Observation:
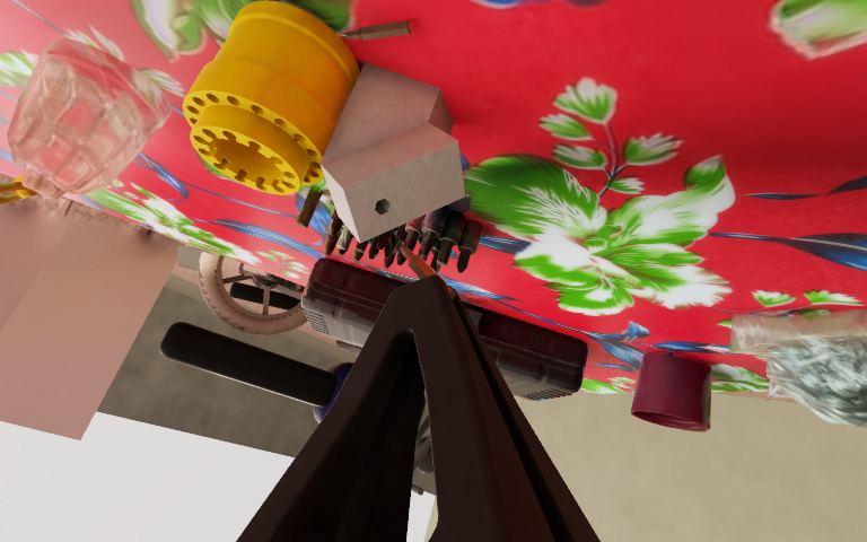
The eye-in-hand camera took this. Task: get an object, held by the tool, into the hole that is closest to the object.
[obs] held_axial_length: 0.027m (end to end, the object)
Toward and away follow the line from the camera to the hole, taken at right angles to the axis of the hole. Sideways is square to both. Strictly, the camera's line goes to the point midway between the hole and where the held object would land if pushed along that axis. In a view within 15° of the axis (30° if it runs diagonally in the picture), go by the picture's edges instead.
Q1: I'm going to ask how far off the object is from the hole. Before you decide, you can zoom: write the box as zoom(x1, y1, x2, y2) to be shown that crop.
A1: zoom(290, 170, 430, 310)
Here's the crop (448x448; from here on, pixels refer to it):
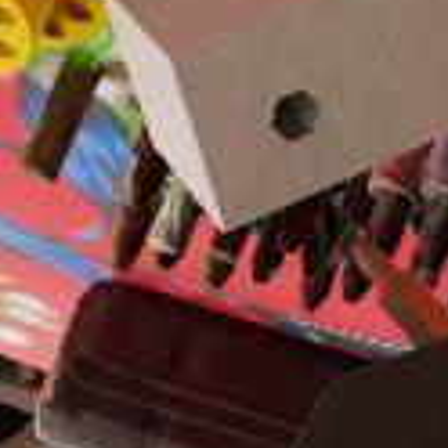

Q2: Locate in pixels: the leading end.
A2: (356, 244)

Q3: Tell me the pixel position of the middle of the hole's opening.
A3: (295, 116)

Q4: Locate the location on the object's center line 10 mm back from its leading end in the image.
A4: (407, 299)

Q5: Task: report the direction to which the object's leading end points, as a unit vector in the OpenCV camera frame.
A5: [-0.48, -0.50, 0.72]

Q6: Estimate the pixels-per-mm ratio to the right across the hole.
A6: 9.8

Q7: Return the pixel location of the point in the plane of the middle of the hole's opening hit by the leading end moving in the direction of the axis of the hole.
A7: (255, 134)

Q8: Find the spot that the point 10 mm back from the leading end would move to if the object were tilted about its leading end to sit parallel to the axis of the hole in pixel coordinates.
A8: (407, 299)

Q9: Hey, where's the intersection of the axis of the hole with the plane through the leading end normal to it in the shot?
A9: (401, 223)

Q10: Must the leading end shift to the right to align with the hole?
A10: yes

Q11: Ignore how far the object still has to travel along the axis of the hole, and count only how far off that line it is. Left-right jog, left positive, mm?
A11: -4.2 mm
